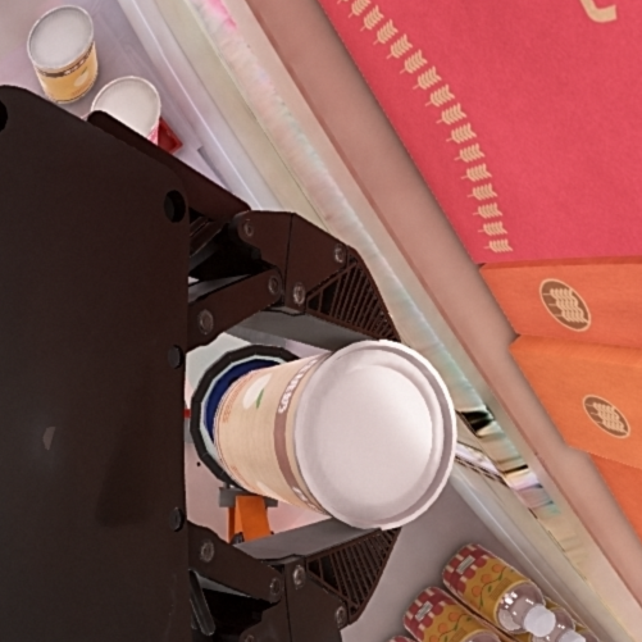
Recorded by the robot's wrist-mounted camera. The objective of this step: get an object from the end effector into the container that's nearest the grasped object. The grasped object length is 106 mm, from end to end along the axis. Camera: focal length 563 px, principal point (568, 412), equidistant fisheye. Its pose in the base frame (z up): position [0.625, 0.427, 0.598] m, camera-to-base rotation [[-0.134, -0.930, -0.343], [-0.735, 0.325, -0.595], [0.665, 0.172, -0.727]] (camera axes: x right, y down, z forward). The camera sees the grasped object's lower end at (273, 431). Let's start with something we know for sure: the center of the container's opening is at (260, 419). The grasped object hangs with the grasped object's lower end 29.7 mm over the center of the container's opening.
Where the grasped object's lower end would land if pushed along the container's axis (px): (261, 420)
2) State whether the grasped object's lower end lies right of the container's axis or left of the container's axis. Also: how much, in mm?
Right, 0.5 mm
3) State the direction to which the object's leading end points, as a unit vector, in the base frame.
[-0.14, 0.18, -0.97]
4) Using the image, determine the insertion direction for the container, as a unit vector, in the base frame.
[0.00, 0.00, -1.00]
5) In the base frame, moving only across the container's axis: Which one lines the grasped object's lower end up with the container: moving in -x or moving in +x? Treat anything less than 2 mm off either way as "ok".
ok
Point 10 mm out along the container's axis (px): (264, 423)
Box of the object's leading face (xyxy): [213, 367, 328, 495]
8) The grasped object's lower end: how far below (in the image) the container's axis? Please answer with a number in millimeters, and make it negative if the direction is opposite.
0.5
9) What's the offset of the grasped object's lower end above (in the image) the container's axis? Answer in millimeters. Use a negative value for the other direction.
-0.5
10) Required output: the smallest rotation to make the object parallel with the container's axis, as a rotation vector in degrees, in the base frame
[-11, -8, 0]
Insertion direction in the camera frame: [-0.66, -0.17, 0.73]
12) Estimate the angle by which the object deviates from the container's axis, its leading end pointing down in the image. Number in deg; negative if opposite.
10
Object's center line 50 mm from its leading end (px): (313, 433)
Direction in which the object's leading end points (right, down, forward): [-0.76, 0.02, 0.65]
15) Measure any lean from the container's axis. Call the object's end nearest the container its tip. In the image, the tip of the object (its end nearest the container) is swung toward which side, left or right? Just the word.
left
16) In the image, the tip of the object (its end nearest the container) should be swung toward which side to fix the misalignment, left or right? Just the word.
right
